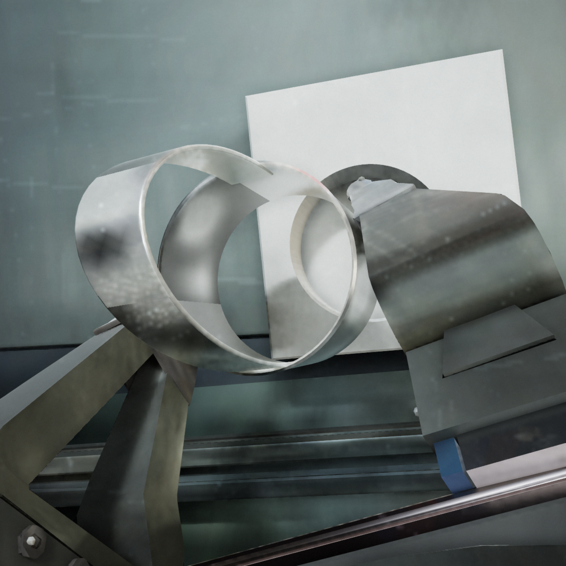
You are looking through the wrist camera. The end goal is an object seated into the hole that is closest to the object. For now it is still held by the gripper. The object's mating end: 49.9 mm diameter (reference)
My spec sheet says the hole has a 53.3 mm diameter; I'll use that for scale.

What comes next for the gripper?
Tilt the object's back end 8.2 degrees to the right and 3.3 degrees toward the bottom of the picture, pivoting on its leading end. Shift the object 19.6 mm to the right and 12.6 mm toward the top of the picture. Then guide it straight in.

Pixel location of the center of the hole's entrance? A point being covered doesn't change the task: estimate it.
[367, 242]

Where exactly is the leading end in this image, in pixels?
[293, 278]

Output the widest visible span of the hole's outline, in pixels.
161 px

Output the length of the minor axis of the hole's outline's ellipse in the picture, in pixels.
157 px

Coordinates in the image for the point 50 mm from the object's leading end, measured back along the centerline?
[213, 257]

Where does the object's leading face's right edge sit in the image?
[380, 276]

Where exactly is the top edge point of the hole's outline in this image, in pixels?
[367, 164]

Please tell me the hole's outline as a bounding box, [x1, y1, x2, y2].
[290, 164, 449, 321]

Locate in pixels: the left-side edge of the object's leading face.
[215, 279]

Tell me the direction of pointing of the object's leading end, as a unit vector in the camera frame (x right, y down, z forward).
[0.34, 0.08, 0.94]

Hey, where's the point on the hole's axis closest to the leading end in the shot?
[361, 232]

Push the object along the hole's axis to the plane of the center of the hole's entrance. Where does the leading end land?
[309, 280]

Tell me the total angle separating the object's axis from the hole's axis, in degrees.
8.8 degrees
